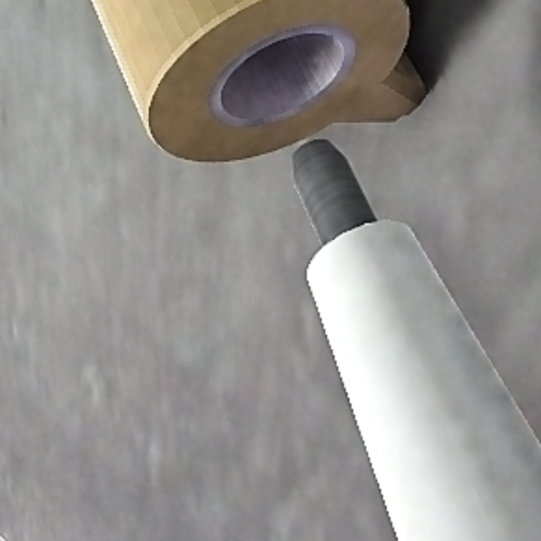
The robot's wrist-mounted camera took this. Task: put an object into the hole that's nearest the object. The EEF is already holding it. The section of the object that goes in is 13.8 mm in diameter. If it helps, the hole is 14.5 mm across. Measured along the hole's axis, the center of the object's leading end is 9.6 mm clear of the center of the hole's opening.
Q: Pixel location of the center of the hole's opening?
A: (283, 77)
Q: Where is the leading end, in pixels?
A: (311, 151)
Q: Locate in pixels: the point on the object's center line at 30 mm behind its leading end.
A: (433, 412)
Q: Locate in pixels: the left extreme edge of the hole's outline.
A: (223, 108)
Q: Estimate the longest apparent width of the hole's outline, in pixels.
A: 135 px
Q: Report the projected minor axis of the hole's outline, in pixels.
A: 67 px
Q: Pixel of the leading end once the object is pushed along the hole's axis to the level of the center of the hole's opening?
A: (274, 79)
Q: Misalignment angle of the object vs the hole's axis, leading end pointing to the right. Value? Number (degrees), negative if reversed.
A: +1
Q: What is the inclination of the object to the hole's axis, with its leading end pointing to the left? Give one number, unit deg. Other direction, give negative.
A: -1
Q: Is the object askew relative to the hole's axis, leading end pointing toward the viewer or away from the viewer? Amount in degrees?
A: away, 6°
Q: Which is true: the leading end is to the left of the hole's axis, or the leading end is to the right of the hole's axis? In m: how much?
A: left, 0.0009 m
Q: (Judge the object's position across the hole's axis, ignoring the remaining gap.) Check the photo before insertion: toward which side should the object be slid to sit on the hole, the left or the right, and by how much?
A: The right, 0.9 mm
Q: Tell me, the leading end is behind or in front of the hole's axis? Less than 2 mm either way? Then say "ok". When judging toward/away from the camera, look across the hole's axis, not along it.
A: ok
